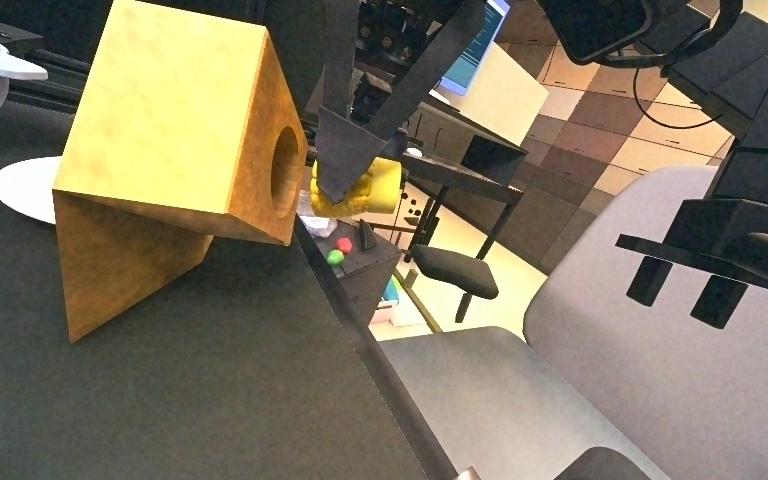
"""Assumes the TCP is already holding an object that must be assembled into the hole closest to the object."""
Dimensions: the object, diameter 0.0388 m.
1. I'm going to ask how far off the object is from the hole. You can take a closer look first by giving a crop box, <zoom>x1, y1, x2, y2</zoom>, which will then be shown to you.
<zoom>240, 80, 420, 260</zoom>
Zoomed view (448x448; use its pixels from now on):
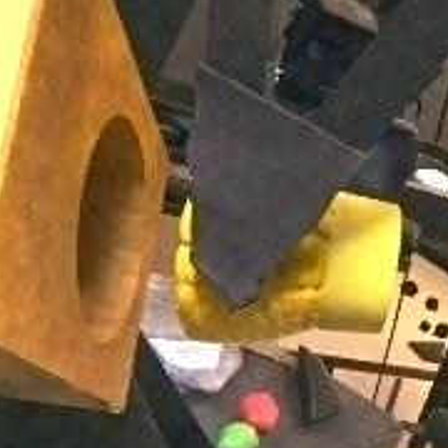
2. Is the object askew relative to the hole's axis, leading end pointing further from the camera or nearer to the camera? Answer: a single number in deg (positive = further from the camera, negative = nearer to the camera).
0
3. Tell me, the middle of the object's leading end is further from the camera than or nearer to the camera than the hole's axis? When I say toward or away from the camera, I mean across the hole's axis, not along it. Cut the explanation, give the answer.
Further
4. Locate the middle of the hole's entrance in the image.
(116, 232)
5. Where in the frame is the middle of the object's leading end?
(194, 241)
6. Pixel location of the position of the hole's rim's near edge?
(77, 226)
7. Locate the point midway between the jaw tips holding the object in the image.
(232, 282)
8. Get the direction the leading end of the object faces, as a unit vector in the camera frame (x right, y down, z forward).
[-0.99, -0.13, -0.08]
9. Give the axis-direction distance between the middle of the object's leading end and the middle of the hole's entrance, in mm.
12.0
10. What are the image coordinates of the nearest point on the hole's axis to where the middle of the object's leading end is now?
(183, 243)
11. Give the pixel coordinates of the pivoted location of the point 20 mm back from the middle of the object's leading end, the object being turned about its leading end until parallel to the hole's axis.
(295, 257)
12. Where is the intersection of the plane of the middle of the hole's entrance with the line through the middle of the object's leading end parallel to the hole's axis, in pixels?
(132, 231)
